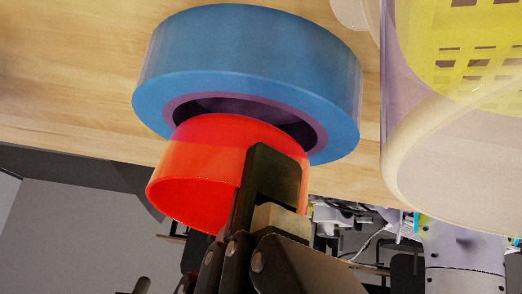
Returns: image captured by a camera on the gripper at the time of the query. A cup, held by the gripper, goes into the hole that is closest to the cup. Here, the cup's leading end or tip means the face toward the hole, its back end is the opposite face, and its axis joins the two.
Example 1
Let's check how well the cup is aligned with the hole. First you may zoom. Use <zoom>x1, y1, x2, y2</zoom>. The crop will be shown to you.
<zoom>120, 0, 390, 270</zoom>
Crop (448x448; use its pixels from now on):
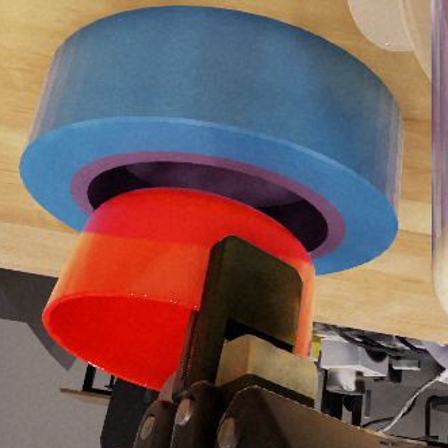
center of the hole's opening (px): x=207, y=219
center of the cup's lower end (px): x=203, y=248
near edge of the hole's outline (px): x=216, y=166
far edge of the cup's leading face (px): x=194, y=292
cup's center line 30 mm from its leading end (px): x=178, y=340
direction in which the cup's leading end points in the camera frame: [0.20, -0.84, 0.50]
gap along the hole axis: 8 mm
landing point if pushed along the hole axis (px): x=207, y=223

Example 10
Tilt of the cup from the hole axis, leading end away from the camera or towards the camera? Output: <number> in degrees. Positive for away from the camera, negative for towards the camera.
10.1

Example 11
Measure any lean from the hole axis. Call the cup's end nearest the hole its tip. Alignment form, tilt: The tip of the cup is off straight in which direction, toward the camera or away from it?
The tip is off straight by 10.1° away from the camera.

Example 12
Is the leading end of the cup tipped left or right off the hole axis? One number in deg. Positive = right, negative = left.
4.4

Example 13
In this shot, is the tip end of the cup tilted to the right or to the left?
It's tilted to the right.

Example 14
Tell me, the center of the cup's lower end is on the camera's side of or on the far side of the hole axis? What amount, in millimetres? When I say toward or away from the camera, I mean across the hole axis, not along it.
far side, 3 mm

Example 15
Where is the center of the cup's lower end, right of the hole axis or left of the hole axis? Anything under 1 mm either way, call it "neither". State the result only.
neither
